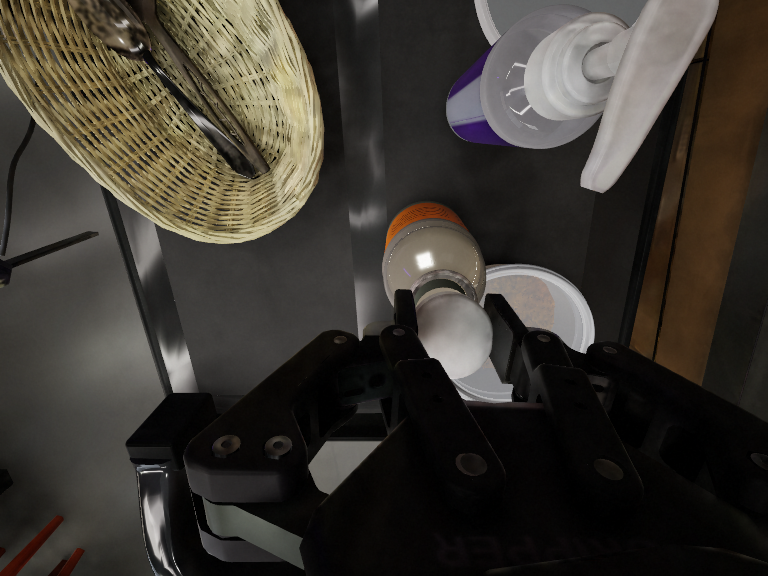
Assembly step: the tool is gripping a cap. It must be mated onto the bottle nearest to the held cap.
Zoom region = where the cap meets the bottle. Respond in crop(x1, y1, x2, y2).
crop(370, 240, 530, 400)
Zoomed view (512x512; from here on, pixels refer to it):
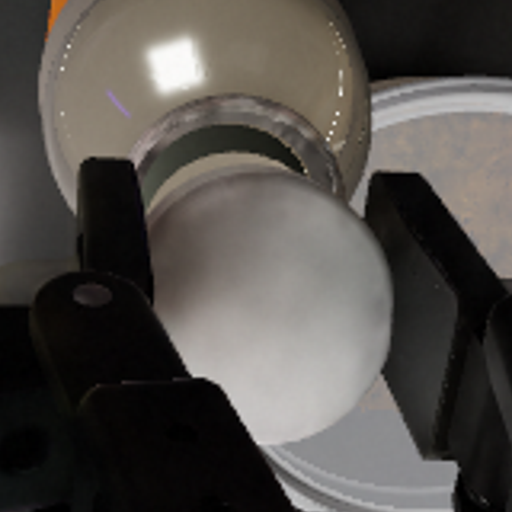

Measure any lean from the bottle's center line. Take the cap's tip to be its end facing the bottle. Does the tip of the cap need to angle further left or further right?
Further right

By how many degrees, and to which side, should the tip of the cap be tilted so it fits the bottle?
5° to the right

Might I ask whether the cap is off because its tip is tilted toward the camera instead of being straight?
No

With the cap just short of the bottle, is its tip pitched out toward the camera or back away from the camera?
Back away from the camera

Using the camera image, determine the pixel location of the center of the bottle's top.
(233, 215)

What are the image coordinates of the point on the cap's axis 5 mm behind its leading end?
(255, 304)

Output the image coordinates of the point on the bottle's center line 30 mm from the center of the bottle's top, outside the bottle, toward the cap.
(256, 312)

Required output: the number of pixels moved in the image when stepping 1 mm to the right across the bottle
6.7

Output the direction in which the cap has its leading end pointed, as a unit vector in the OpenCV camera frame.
[0.03, -0.10, 0.99]

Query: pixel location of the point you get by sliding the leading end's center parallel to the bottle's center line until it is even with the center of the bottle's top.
(231, 219)

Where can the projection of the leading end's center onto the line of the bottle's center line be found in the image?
(251, 291)

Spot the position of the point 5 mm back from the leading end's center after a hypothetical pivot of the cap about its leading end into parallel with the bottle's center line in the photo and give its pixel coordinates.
(254, 315)
